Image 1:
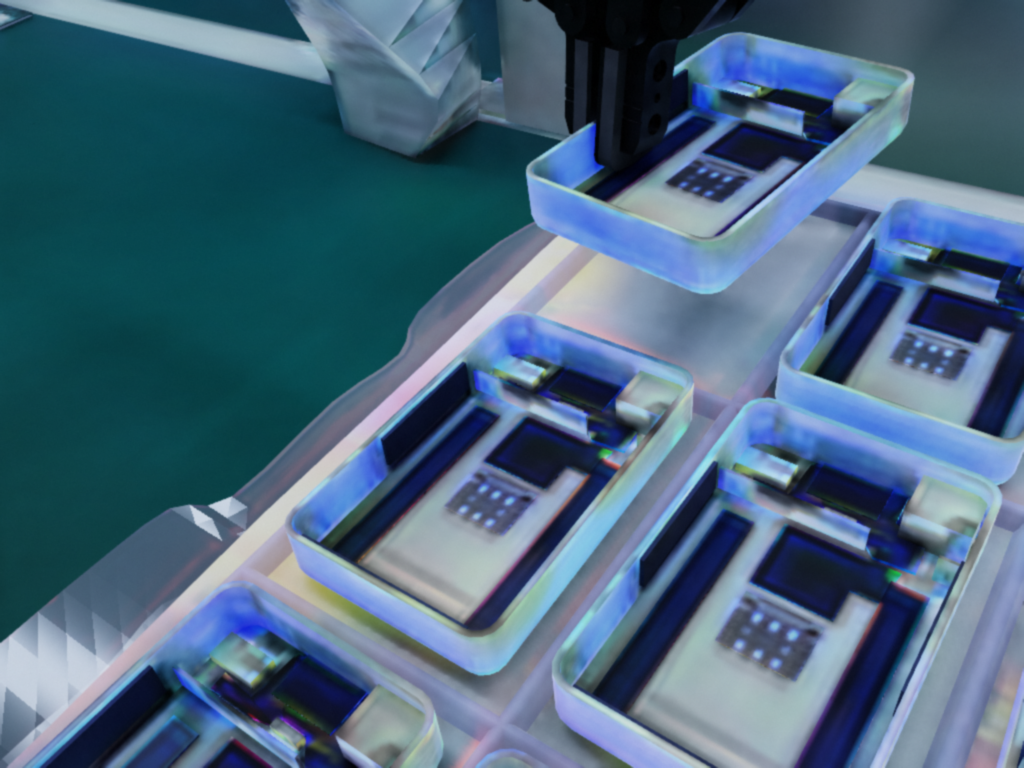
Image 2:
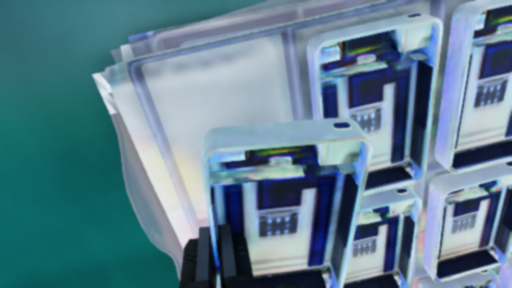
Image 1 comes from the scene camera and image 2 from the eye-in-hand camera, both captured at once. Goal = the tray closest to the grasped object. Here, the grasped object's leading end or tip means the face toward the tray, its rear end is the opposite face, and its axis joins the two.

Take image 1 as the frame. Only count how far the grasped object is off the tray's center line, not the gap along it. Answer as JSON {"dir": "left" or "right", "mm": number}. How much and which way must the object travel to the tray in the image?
{"dir": "left", "mm": 6.4}
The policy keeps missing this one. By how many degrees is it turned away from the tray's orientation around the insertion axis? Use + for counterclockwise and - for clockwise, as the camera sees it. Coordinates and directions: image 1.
-9°
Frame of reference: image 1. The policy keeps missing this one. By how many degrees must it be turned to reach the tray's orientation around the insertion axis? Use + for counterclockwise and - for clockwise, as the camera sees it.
9°
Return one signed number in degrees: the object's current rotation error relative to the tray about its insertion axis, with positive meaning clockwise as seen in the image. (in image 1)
9
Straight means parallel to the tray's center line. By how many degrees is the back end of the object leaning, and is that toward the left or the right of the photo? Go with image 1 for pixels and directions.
2°, toward the left.
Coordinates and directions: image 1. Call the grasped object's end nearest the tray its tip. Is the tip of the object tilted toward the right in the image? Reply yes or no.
yes
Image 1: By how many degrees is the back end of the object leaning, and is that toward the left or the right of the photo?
2°, toward the left.
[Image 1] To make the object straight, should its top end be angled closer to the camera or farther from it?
It should be angled farther from the camera.
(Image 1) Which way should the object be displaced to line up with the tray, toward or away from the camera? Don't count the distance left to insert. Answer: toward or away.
away
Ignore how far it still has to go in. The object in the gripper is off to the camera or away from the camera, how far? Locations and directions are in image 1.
To the camera, 21.3 mm.
